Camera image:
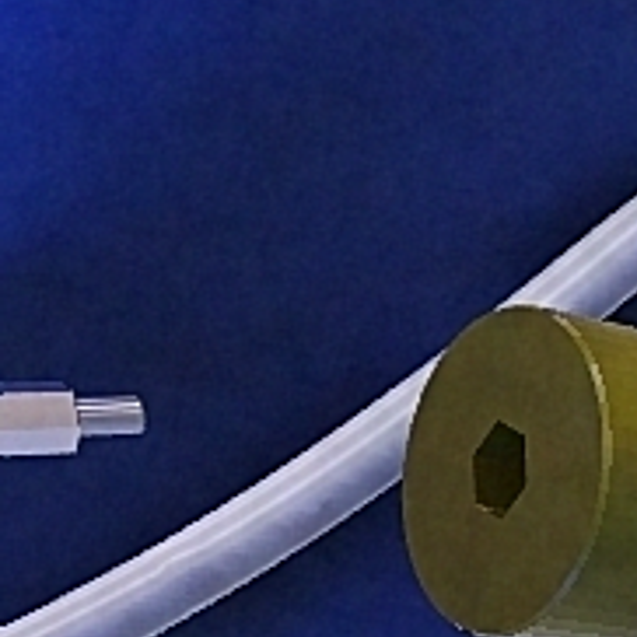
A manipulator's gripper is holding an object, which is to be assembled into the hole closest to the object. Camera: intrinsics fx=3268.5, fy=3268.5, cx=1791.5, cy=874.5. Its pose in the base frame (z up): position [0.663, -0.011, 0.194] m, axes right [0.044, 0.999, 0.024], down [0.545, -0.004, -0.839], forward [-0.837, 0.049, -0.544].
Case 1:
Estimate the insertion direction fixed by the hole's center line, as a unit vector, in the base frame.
[-0.64, 0.60, -0.48]

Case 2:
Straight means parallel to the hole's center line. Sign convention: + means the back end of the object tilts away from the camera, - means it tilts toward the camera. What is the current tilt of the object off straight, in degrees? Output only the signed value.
+12

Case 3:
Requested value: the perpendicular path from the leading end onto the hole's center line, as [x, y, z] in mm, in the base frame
[-3.0, -3.5, -0.3]

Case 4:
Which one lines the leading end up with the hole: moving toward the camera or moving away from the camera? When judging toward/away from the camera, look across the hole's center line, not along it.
Away

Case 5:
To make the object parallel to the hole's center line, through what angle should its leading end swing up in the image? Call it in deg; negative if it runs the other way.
-13

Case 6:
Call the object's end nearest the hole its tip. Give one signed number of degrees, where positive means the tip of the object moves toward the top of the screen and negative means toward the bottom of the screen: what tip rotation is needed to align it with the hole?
-13

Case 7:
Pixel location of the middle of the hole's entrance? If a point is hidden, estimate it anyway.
(499, 470)

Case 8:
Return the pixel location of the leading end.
(140, 414)

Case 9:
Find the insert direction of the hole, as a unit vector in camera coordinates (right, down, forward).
[0.56, 0.06, 0.83]

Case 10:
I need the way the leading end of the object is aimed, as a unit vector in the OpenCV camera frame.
[0.74, -0.13, 0.66]

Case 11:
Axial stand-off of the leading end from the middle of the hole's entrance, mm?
34 mm

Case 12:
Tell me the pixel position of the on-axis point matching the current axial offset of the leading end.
(110, 400)

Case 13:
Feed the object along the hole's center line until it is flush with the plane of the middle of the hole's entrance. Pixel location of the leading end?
(529, 482)
